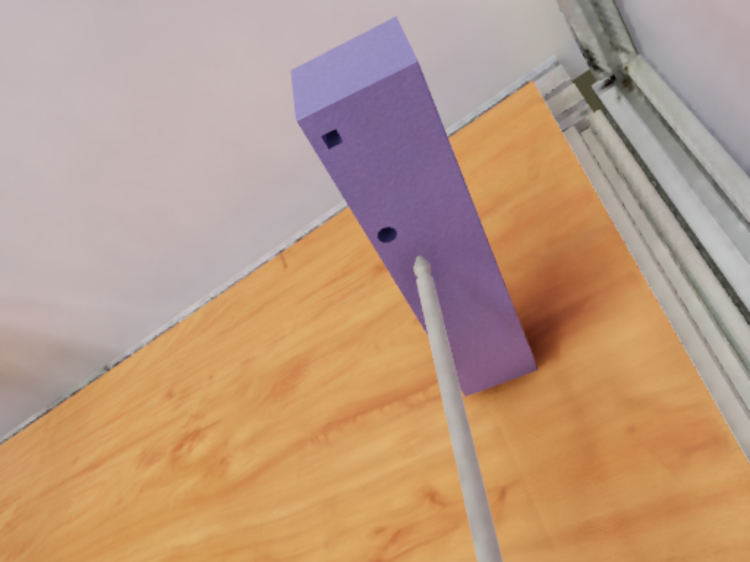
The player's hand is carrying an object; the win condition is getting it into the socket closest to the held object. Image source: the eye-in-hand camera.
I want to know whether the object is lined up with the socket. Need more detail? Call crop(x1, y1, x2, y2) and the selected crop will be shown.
crop(350, 220, 500, 370)
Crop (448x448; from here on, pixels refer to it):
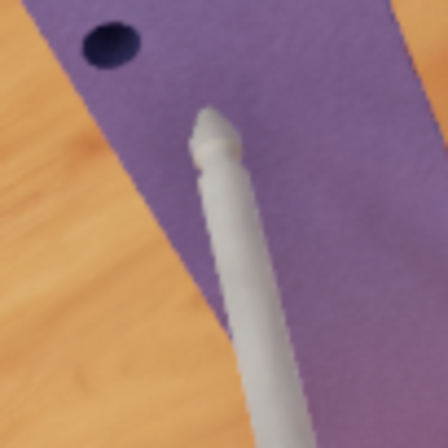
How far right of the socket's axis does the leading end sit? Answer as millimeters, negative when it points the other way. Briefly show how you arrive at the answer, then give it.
Leading end at (208, 112), socket at (111, 45)
Gap along the axis ≈ 10.0 mm
Pushed straight in, it lands at (191, 60)
Its miss has a component of 73.6 px right
Scale that way ≈ 7.94 px/mm
Offset = 73.6 / 7.94 = 9.3 mm
Answer: 9.3
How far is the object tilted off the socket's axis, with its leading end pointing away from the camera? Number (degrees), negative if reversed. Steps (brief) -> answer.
Leading end at (208, 112)
30 mm back along its center line: (251, 298)
If it were straight, that would be at (264, 291)
The difference has a component of 3.7 px away from the camera
At about 5.68 px/mm, that's 3.7 / 5.68 = 0.7 mm
Its back end leans asin(0.7 / 30) = 1° that way, so its leading end points towards the camera
Answer: -1
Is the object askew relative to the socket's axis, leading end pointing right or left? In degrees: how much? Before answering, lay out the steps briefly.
Leading end at (208, 112)
30 mm back along its center line: (251, 298)
If it were straight, that would be at (264, 291)
The difference has a component of 13.8 px left
At about 9.05 px/mm, that's 13.8 / 9.05 = 1.5 mm
Its back end leans asin(1.5 / 30) = 3° that way, so its leading end points right
Answer: right, 3°
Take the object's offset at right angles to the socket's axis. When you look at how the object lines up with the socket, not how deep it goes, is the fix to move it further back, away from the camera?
No
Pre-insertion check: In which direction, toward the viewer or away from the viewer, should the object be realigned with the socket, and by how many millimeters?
Toward the viewer, 6.2 mm
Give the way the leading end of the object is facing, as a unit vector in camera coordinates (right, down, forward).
[-0.11, -0.72, 0.68]
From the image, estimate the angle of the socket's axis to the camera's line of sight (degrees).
41°
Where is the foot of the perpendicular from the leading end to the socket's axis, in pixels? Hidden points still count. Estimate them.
(124, 98)
